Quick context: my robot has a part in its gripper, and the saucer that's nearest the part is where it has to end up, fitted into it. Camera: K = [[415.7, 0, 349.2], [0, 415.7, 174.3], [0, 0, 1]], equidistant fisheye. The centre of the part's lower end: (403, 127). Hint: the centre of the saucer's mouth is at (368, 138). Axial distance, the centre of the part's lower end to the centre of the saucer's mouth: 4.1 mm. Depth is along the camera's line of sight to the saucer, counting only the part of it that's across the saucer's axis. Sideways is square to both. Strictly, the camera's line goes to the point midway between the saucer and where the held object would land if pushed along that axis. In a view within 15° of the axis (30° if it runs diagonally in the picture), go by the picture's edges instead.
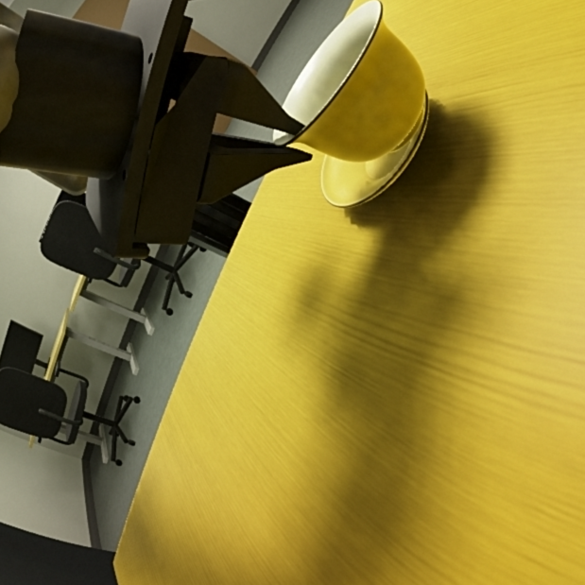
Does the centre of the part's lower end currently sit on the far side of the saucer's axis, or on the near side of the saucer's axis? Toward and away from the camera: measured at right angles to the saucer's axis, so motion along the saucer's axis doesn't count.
Near side

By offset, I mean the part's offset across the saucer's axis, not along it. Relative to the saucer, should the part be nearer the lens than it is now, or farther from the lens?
Farther

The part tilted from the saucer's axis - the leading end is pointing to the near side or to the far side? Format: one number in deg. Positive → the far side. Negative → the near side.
-6

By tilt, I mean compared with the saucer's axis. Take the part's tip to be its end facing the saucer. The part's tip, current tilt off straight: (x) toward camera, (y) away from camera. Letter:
x

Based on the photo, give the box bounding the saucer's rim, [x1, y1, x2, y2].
[322, 79, 424, 204]

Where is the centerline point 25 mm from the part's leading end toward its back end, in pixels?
(369, 102)

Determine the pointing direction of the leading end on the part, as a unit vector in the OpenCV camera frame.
[0.79, 0.47, 0.39]

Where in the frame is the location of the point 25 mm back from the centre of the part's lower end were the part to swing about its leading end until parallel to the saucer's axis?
(371, 102)

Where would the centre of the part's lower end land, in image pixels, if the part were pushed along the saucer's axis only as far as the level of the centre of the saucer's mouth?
(408, 130)
